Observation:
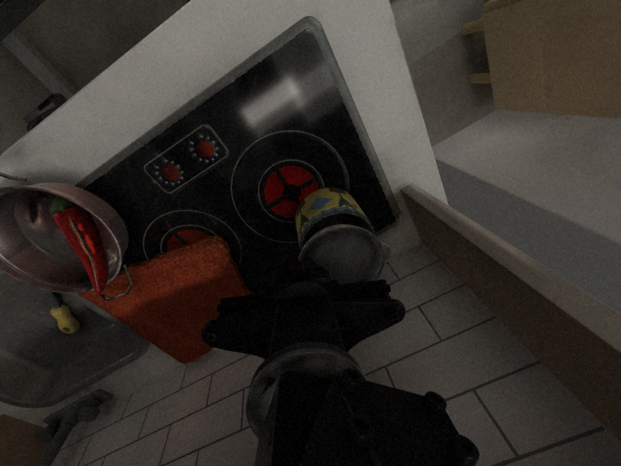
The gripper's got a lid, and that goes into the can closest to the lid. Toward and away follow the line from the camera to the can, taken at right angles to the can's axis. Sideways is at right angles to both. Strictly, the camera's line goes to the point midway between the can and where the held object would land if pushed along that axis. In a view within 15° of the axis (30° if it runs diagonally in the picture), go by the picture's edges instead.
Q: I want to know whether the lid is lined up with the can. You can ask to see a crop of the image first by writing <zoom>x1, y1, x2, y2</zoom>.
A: <zoom>250, 170, 410, 330</zoom>
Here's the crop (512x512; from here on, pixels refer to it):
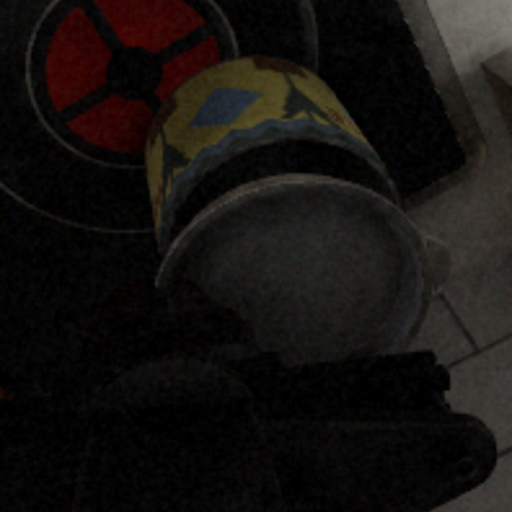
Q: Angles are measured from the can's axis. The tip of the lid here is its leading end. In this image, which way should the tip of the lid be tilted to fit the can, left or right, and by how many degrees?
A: Left, 3 degrees
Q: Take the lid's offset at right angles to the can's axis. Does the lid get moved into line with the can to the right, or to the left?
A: right
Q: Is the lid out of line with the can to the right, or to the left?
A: left
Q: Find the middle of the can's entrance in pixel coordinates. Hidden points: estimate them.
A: (284, 245)
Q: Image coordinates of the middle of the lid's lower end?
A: (286, 279)
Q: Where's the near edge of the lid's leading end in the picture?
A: (248, 181)
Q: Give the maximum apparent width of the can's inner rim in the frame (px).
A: 233 px
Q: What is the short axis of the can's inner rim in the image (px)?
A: 188 px
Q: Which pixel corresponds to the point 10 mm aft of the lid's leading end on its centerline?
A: (294, 305)
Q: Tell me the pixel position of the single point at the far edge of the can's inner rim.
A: (316, 328)
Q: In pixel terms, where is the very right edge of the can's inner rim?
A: (395, 203)
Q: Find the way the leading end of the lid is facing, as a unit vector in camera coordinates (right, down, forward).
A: [-0.07, -0.50, 0.86]
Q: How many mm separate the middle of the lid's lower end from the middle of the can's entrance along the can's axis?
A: 12.7 mm
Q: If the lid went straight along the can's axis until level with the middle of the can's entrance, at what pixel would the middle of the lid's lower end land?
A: (275, 250)
